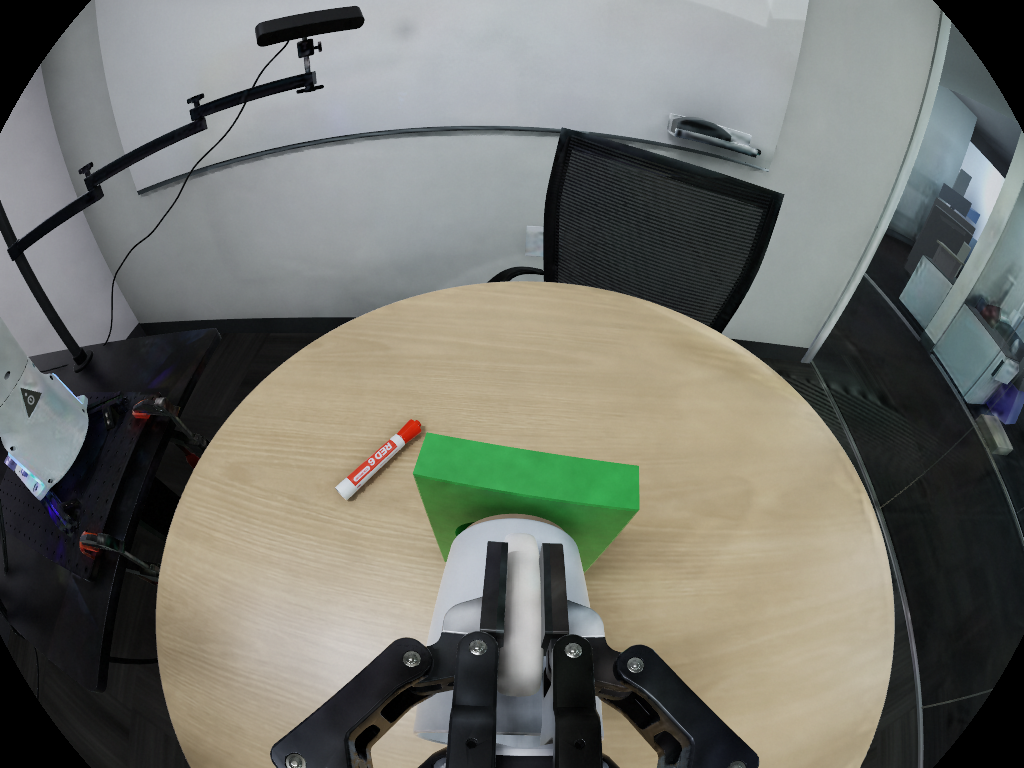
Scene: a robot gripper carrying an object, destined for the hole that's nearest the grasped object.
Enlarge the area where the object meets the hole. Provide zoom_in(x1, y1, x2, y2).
zoom_in(310, 348, 730, 768)
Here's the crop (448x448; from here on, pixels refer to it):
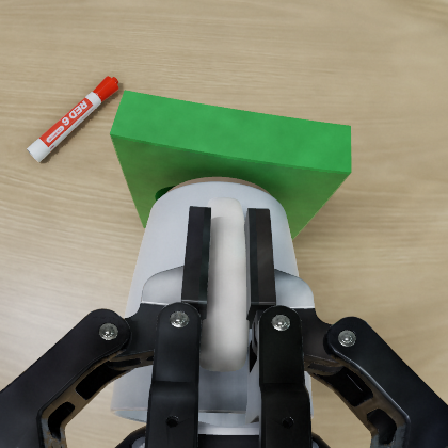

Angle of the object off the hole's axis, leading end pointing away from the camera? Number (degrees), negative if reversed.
17

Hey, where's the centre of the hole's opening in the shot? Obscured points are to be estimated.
(215, 209)

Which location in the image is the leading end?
(218, 212)

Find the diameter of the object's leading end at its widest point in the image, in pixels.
118 px

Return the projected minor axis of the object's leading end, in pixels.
65 px

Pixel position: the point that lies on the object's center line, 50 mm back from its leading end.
(216, 288)

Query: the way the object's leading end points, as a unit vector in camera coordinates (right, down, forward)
[0.03, -0.53, 0.85]

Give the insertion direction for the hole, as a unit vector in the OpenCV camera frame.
[0.16, -0.74, 0.66]

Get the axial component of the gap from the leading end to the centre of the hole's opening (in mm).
12.2 mm

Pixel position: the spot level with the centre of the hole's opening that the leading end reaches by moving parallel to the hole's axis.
(221, 194)

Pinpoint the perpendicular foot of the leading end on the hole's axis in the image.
(212, 226)
